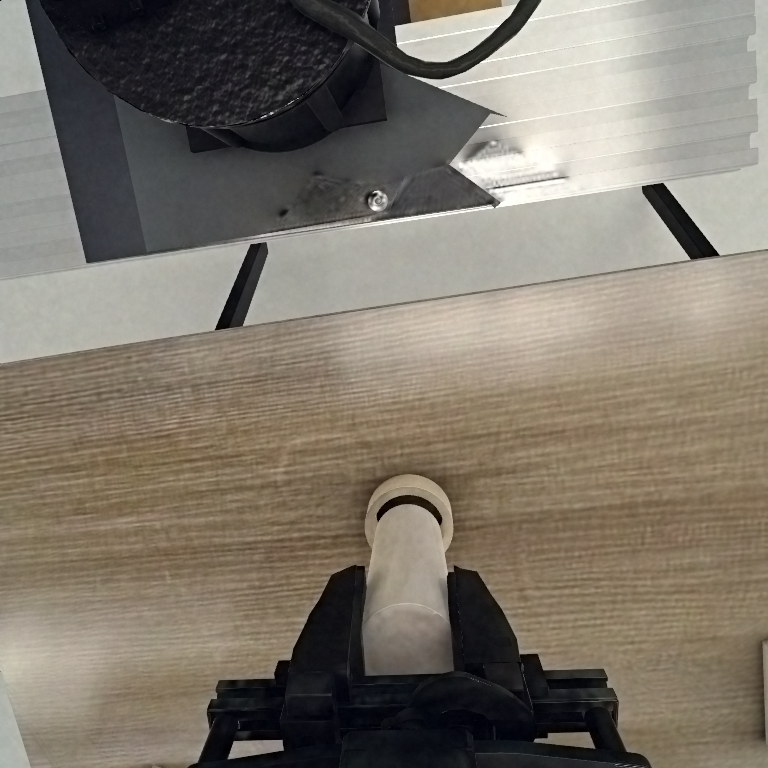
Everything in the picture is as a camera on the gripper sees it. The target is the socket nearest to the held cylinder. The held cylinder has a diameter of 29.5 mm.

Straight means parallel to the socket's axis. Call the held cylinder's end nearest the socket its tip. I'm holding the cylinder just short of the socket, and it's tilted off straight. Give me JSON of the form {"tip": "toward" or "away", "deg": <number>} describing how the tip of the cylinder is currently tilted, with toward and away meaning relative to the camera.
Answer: {"tip": "away", "deg": 6.5}

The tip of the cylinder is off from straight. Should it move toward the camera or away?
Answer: toward

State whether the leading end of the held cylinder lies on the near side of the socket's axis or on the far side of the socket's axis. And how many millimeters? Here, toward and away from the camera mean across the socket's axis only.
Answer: 0 mm

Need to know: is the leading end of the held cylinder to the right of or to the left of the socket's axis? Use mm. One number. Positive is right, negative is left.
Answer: 0

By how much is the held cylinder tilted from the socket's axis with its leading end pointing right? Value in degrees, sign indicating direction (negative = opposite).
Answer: -0.8

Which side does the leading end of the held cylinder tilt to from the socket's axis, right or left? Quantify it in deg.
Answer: 0.8 degrees left
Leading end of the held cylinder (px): (408, 536)
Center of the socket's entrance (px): (408, 528)
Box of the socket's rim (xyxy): [374, 495, 443, 560]
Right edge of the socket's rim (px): (444, 530)
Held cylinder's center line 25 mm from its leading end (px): (408, 558)
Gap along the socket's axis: 8 mm
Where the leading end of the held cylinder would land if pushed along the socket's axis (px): (408, 528)
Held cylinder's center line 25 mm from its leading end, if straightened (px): (406, 565)
